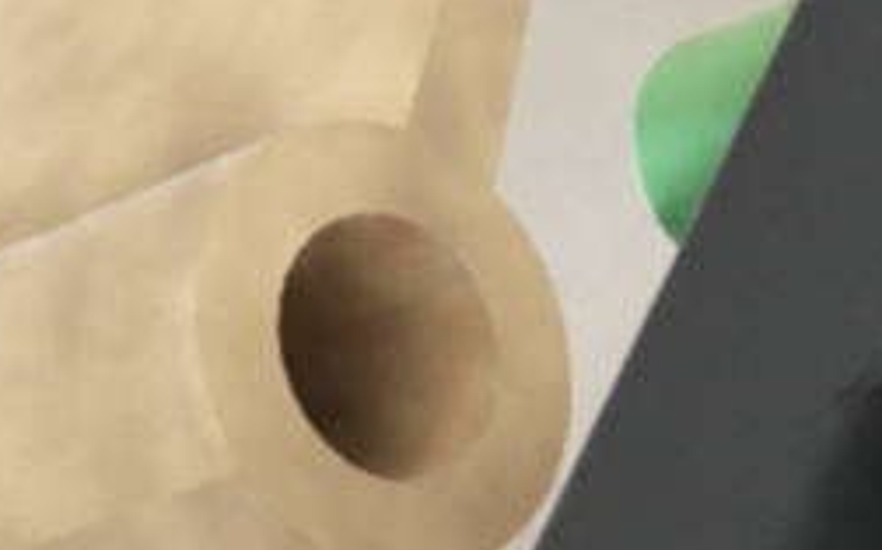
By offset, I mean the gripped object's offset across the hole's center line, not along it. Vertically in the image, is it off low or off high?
High

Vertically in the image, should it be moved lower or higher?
Lower

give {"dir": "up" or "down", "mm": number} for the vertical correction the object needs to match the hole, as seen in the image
{"dir": "down", "mm": 2}

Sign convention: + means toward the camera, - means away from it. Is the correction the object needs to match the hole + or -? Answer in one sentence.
The correction is -.
